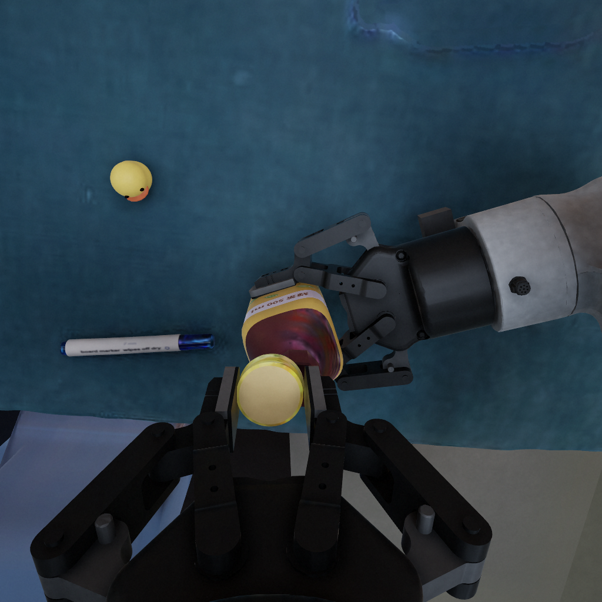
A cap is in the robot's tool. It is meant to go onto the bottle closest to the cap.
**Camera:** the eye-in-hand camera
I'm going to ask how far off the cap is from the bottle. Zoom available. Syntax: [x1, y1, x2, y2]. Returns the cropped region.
[180, 290, 350, 460]
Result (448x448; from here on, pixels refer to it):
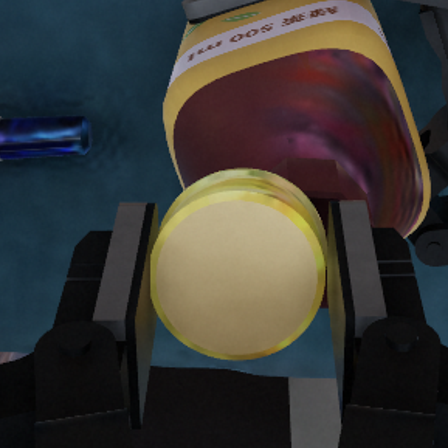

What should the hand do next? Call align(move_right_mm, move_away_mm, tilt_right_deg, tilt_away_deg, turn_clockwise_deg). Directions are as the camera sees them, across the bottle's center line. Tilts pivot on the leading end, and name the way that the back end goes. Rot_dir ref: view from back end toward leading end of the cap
align(13.7, 4.7, 0, 12, 0)
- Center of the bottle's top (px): (310, 250)
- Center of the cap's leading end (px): (242, 250)
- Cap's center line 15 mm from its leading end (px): (240, 268)
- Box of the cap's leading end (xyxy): [157, 167, 326, 333]
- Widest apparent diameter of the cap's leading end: 170 px
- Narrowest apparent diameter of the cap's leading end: 164 px
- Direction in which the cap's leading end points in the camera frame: [-0.05, -0.02, 1.00]
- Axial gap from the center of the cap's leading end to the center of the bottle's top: 9.2 mm
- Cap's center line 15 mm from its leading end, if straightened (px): (240, 285)
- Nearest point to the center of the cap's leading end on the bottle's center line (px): (312, 270)
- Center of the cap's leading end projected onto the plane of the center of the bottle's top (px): (243, 231)
